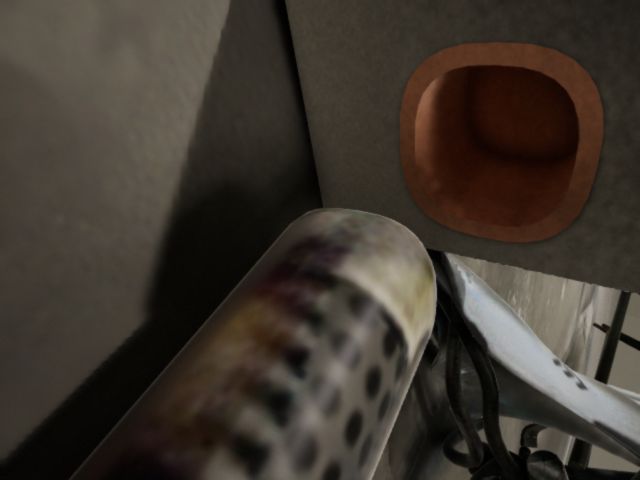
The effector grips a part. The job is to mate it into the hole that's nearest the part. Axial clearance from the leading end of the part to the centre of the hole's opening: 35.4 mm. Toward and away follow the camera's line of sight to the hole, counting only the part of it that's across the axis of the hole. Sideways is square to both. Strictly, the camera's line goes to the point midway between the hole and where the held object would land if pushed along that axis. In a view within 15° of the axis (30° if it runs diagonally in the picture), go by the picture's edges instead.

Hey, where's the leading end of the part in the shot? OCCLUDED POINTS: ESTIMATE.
(369, 266)
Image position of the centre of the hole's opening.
(487, 152)
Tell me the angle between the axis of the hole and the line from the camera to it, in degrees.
29 degrees
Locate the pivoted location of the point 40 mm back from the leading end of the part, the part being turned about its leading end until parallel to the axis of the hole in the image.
(236, 421)
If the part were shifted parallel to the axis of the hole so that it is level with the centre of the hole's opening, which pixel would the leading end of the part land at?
(436, 187)
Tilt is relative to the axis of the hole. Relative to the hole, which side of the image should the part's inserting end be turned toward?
Right
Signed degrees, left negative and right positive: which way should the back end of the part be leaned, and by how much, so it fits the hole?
-6°
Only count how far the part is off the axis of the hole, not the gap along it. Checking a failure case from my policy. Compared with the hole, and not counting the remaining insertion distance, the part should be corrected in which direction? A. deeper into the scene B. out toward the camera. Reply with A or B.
B
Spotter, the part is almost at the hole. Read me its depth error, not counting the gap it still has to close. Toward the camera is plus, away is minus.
-15.9 mm
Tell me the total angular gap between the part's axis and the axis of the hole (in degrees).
6 degrees
